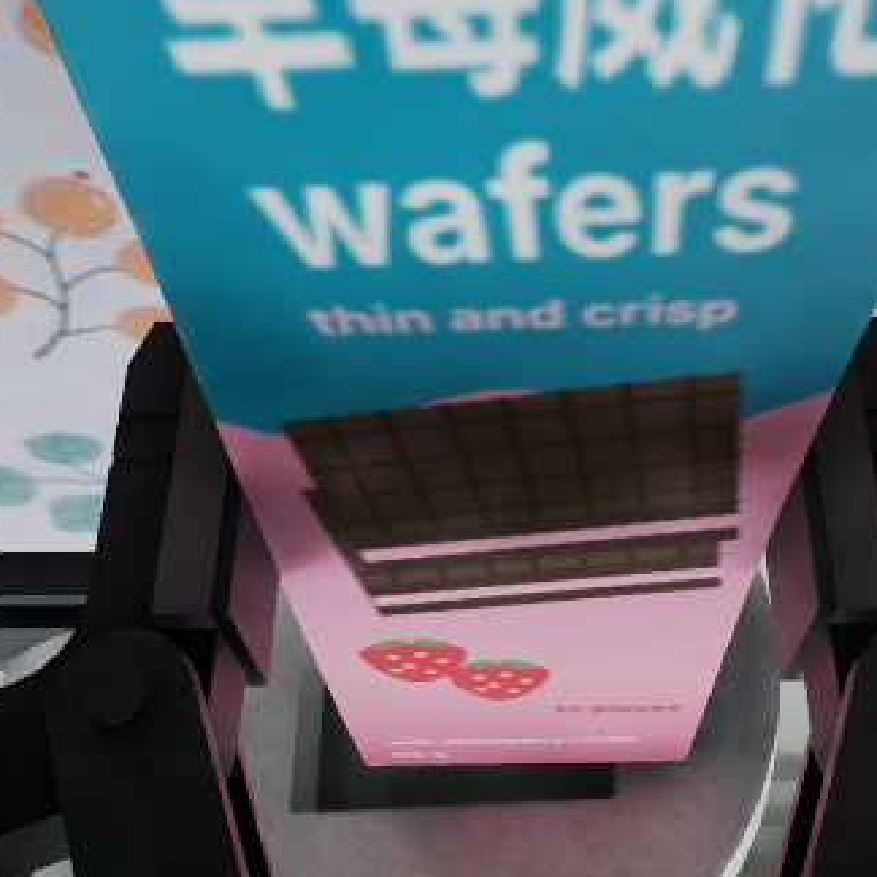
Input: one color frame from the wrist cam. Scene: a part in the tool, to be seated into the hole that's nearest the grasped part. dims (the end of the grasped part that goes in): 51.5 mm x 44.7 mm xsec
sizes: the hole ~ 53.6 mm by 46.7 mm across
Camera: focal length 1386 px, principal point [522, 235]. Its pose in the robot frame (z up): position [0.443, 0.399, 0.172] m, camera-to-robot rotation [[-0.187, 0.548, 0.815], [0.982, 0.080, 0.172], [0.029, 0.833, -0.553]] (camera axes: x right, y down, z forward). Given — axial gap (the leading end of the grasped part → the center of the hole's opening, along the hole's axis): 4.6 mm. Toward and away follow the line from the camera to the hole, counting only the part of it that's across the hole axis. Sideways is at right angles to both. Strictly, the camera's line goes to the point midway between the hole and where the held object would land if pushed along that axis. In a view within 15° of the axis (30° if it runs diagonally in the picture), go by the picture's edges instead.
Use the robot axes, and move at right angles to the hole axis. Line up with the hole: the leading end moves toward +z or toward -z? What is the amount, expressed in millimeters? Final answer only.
+z, 3.5 mm
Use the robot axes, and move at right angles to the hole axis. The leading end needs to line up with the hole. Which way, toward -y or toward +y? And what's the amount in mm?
-y, 12.3 mm
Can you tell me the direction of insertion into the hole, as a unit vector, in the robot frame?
[0.95, 0.31, 0.00]
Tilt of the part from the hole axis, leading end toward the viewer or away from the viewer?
away
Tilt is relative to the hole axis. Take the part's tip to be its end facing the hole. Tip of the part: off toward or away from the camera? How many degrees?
Away, 4°
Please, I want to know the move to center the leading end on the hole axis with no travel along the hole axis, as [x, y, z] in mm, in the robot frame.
[4.1, -12.3, 3.5]
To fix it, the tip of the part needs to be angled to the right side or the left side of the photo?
It needs to be angled to the right side.
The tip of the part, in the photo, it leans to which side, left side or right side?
left
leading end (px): [525, 626]
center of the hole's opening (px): [454, 660]
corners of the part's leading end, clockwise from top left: [378, 501], [670, 499], [688, 764], [365, 767]
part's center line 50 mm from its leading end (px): [524, 516]
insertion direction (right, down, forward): [0.13, 0.55, 0.83]
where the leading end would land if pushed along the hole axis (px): [529, 634]
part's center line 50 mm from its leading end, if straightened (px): [479, 513]
